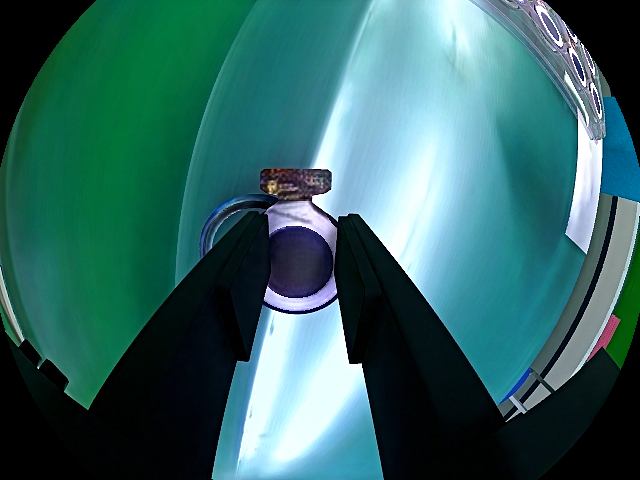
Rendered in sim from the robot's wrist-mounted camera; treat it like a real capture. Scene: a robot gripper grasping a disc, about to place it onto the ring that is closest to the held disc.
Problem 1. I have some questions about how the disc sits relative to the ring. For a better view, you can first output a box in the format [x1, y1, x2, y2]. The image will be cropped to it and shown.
[80, 40, 440, 400]
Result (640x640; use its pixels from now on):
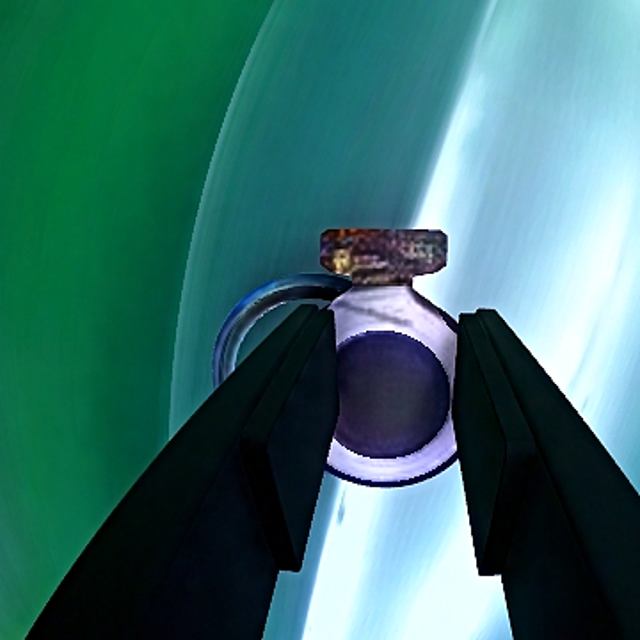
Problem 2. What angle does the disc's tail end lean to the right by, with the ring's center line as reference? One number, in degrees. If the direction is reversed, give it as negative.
-5
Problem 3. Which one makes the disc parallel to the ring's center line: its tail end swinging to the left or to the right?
right
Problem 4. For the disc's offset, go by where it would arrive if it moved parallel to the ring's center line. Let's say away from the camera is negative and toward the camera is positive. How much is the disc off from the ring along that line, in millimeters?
+10 mm
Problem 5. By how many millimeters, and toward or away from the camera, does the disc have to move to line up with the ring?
10 mm away from the camera.
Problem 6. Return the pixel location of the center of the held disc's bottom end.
(382, 362)
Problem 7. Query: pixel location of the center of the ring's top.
(310, 385)
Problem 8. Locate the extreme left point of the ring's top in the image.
(209, 360)
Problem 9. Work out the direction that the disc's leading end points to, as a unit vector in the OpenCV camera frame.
[-0.05, -0.24, 0.97]
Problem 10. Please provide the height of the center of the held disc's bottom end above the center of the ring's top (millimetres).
5 mm
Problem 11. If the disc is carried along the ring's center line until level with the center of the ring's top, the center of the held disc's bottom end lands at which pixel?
(382, 355)
